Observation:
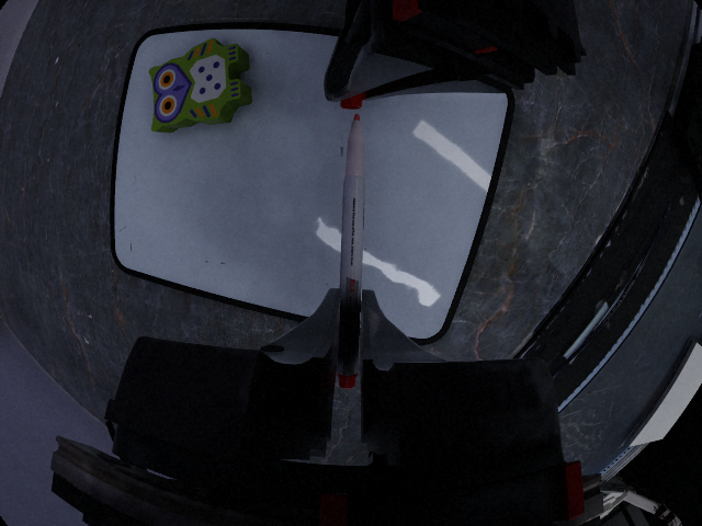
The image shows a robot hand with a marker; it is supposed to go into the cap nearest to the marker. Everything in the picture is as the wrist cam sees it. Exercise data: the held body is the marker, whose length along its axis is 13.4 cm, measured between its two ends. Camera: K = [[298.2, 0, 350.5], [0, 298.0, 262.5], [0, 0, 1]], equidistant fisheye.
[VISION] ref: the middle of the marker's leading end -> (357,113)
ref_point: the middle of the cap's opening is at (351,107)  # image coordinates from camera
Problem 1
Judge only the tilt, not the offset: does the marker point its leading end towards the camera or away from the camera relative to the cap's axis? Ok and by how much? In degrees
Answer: Away, 15°
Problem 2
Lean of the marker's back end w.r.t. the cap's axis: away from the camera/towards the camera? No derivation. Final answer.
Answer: Towards
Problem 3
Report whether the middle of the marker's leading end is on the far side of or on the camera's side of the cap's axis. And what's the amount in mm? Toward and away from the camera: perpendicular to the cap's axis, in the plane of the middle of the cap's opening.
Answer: Can't tell exactly from this view: somewhere between 12 mm to the camera's side and 2 mm to the far side. A closer look or another angle would help.
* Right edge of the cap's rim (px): (360,107)
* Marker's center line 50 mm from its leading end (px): (353,215)
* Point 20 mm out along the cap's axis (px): (349,146)
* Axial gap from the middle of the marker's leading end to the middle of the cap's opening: 4 mm
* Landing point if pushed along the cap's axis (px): (357,106)
